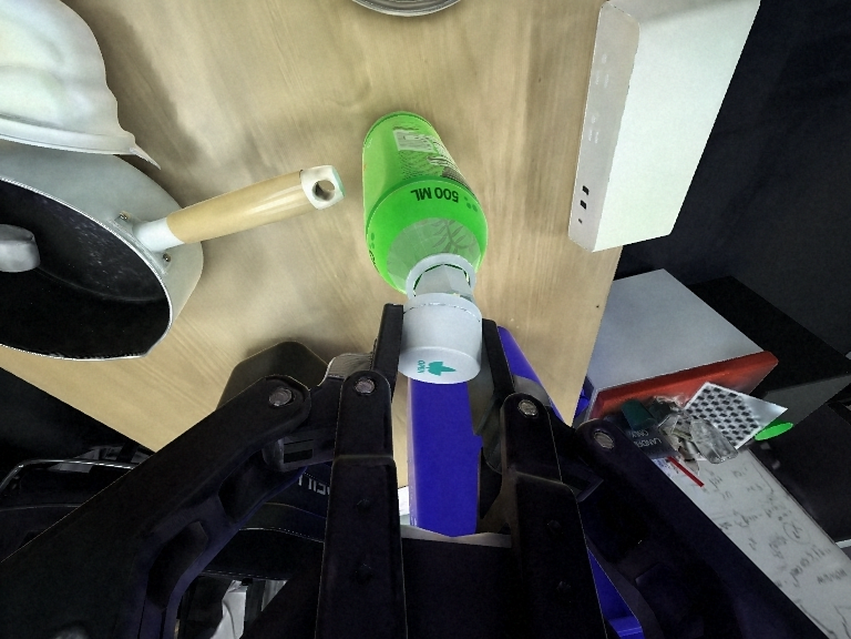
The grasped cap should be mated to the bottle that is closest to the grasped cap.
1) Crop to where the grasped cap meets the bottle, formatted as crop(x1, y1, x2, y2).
crop(340, 220, 510, 390)
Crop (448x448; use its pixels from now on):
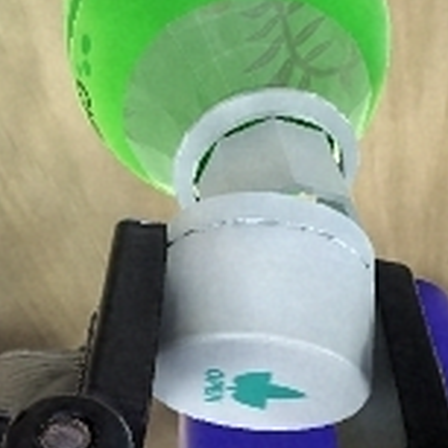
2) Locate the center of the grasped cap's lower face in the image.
[266, 253]
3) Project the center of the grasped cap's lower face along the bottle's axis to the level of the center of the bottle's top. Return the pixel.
[254, 209]
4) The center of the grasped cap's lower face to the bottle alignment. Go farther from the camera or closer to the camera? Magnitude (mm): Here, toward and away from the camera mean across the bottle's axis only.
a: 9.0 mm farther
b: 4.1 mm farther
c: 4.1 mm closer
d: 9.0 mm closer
a
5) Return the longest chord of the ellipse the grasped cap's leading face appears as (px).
213
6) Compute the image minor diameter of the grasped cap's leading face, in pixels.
113
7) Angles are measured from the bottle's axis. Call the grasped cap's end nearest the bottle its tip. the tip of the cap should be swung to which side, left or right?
left
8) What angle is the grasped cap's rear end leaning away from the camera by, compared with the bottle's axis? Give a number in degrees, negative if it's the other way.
12
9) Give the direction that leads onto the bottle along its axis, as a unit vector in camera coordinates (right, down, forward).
[-0.14, -0.68, 0.72]
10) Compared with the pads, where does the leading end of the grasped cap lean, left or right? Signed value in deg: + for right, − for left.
1
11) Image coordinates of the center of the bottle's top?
[288, 245]
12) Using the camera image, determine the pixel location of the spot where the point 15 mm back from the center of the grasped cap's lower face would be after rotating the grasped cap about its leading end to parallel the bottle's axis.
[287, 332]
